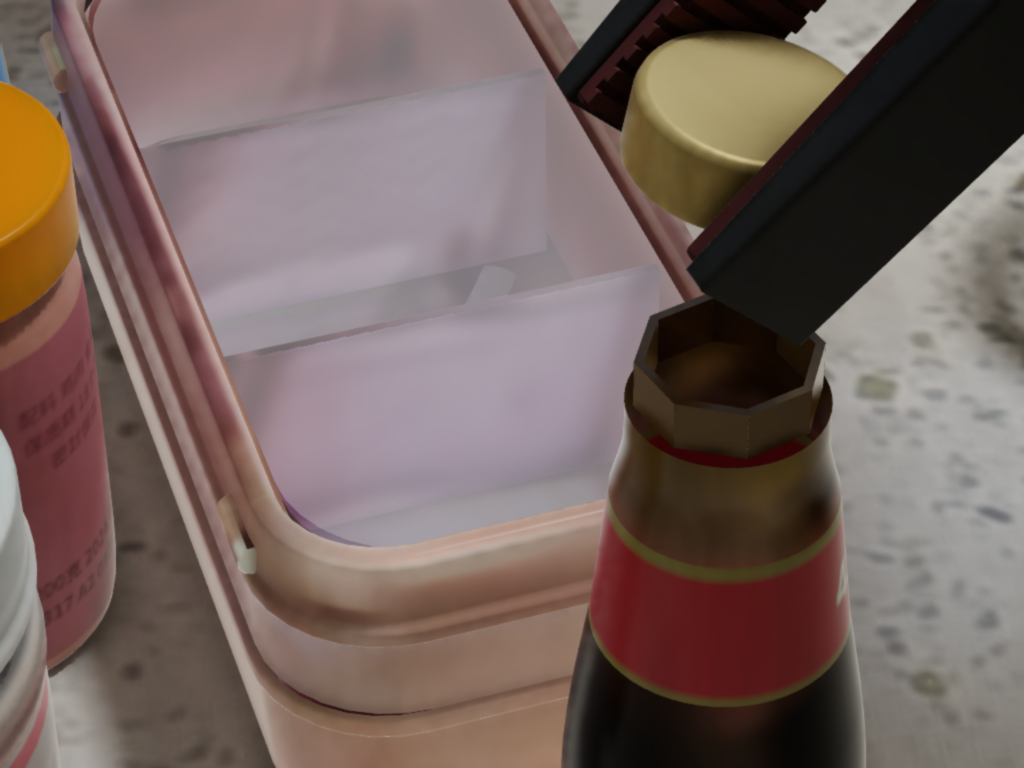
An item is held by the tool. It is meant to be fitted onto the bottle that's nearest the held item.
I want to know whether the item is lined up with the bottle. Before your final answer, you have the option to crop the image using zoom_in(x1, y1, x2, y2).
zoom_in(460, 40, 950, 530)
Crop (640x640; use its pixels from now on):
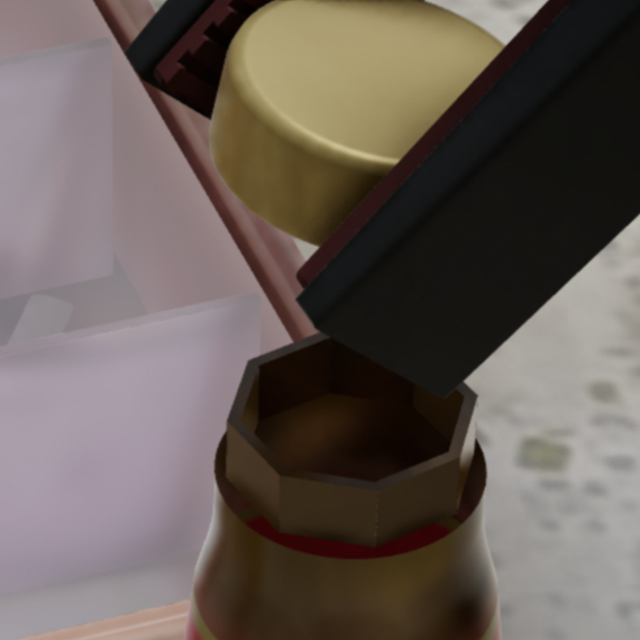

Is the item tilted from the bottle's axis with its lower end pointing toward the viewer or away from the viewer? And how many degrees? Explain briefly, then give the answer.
If it were straight, the item would be seen about 53° from end-on
It's seen about 55° from end-on
Its rear end leans 55 - 53 = 2° away from the viewer, so its lower end points toward the viewer
Answer: Toward, 2°

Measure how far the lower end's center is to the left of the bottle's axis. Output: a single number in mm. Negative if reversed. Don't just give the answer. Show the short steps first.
Lower end at x=363, y=165, bottle at x=352, y=407
Gap along the axis ≈ 33.7 mm
Pushed straight on, it lands at x=353, y=409
Its miss has a component of 0.3 px to the right
Scale that way ≈ 9.03 px/mm
Offset = 0.3 / 9.03 = 0.0 mm
Answer: 0.0

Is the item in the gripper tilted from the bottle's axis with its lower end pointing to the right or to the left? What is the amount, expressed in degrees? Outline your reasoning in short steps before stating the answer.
Lower end at x=363, y=165
10 mm back along its center line: x=382, y=88
If it were straight, that would be at x=366, y=88
The difference has a component of 16.0 px to the right
At about 9.61 px/mm, that's 16.0 / 9.61 = 1.7 mm
Its rear end leans asin(1.7 / 10) = 10° that way, so its lower end points to the left
Answer: Left, 10°

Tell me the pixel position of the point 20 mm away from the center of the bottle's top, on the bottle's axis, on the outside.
x=358, y=265

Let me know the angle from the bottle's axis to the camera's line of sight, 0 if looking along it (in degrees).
50°

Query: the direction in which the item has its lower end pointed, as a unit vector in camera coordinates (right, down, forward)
[-0.16, 0.76, 0.64]

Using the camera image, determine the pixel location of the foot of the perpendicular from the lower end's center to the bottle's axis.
x=362, y=163
